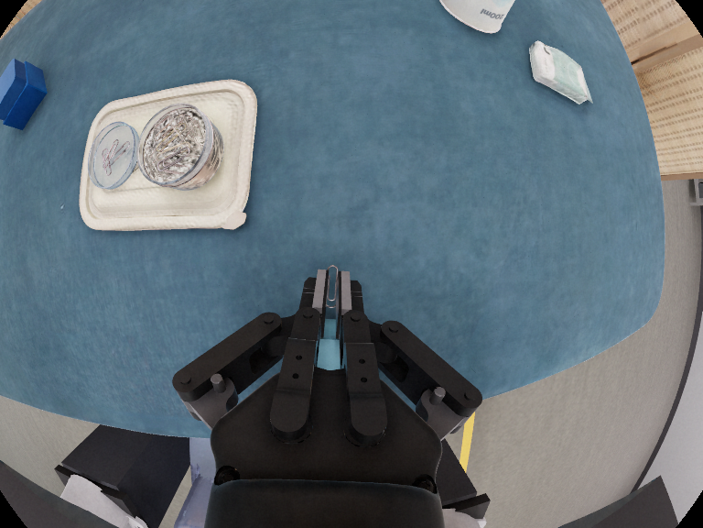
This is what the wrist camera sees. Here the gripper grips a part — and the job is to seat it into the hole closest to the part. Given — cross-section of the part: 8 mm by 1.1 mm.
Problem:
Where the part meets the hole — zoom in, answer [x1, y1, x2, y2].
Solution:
[260, 250, 380, 370]
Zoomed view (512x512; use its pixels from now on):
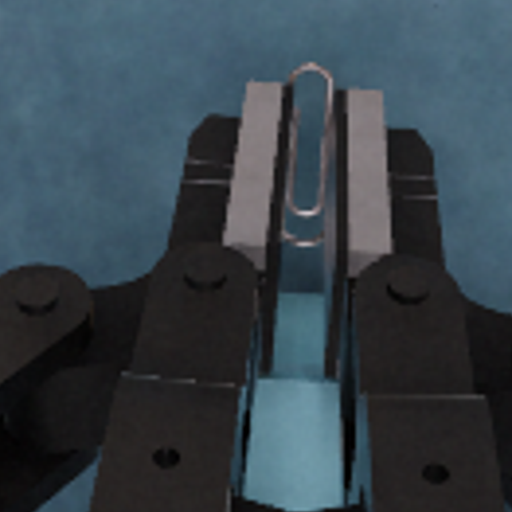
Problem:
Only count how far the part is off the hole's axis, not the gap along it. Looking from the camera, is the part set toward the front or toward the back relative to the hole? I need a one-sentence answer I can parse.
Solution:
It is set toward the back.
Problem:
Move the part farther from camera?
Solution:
No
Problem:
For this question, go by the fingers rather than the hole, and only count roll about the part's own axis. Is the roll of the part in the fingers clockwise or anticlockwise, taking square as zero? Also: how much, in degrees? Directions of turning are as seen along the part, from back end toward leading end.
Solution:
Can't tell exactly from this view: probably between 14 degrees clockwise and 21 degrees anticlockwise. I'd look again from closer, or from another side.
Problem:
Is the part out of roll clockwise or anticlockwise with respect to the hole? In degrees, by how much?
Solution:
Unclear from this view: somewhere between 15 degrees clockwise and 20 degrees anticlockwise. A closer look or another angle would help.
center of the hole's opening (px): (294, 368)
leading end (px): (302, 246)
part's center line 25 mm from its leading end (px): (313, 85)
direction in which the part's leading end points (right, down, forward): [-0.08, 0.98, 0.20]
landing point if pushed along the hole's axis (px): (295, 358)
